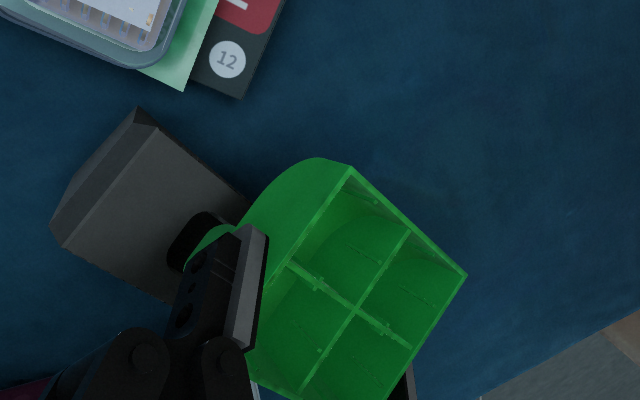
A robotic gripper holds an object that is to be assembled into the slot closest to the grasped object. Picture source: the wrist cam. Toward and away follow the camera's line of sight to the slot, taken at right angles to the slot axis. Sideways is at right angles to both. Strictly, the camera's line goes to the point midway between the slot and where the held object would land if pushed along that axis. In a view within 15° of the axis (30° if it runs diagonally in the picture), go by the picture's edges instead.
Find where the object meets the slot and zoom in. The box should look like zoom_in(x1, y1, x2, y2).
zoom_in(60, 40, 420, 400)
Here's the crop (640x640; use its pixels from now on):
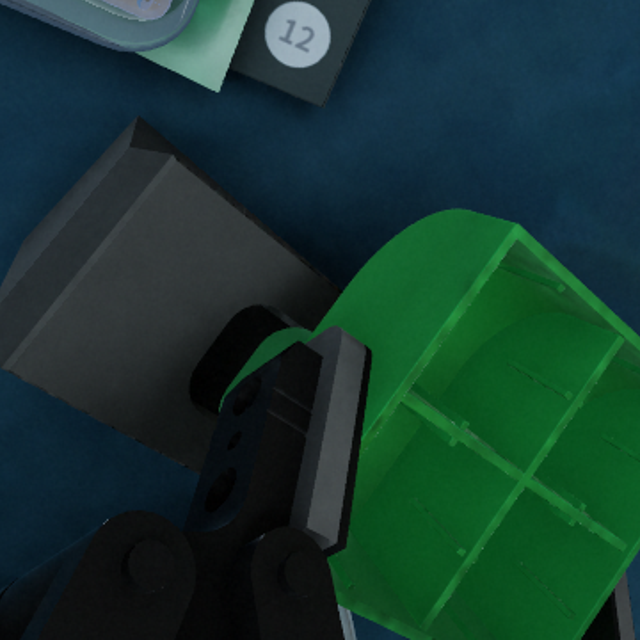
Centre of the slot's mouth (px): (307, 405)
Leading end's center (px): (348, 431)
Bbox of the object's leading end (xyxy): [201, 311, 470, 536]
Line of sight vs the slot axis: 32.7°
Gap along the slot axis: 20 mm
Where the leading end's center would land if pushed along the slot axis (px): (307, 405)
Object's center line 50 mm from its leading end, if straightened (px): (486, 523)
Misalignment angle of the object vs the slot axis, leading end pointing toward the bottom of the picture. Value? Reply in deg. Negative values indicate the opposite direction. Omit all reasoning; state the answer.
-6.5
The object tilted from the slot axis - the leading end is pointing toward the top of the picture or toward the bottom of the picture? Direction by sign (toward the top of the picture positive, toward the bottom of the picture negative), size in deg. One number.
6.5
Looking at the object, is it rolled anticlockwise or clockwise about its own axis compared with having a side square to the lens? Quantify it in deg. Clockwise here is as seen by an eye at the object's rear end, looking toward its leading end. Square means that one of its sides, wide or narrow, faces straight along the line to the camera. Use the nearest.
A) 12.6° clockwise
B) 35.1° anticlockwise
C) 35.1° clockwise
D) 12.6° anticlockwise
D
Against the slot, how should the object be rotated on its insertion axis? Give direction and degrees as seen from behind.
Clockwise 1.8°
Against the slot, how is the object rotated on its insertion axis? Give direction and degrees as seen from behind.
Anticlockwise 1.8°
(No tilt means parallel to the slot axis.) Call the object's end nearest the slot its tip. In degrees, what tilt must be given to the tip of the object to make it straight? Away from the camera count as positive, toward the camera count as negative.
-6.7°
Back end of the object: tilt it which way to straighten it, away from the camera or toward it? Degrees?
Away from the camera, 6.7°
